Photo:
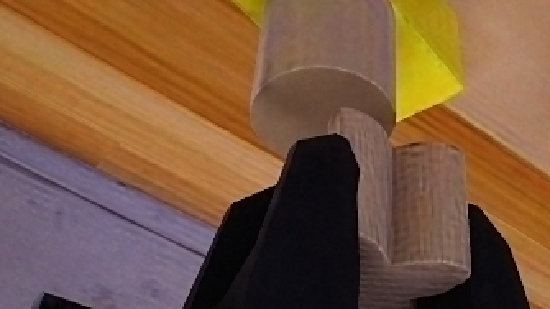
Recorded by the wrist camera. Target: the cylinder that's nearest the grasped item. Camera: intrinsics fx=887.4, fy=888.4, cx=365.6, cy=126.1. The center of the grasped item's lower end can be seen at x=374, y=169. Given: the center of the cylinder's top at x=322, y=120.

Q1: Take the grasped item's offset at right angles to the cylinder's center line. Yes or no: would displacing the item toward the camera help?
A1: No
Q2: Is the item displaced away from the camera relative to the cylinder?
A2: No
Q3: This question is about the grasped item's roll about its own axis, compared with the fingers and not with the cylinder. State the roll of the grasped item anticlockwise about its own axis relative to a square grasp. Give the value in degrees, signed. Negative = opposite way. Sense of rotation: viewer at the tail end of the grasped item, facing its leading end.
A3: 11
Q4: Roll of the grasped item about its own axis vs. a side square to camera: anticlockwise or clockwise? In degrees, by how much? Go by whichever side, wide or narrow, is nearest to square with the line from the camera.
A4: Clockwise, 24°
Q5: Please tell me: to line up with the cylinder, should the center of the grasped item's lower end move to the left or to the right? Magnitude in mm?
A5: Left, 10.0 mm
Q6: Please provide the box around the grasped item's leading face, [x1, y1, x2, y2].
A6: [282, 103, 471, 225]
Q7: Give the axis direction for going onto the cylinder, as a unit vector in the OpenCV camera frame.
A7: [0.02, -0.74, 0.68]
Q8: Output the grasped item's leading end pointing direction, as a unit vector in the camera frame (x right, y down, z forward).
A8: [0.03, -0.74, 0.67]
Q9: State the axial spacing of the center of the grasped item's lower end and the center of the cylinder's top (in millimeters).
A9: 15.7 mm
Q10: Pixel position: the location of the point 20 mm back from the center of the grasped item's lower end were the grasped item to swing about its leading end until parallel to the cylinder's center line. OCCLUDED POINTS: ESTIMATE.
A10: x=373, y=263
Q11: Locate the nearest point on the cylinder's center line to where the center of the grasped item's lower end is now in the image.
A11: x=318, y=183
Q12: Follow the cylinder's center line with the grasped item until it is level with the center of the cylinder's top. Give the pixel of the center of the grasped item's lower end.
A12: x=375, y=106
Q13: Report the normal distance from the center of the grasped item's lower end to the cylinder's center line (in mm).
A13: 11.0 mm
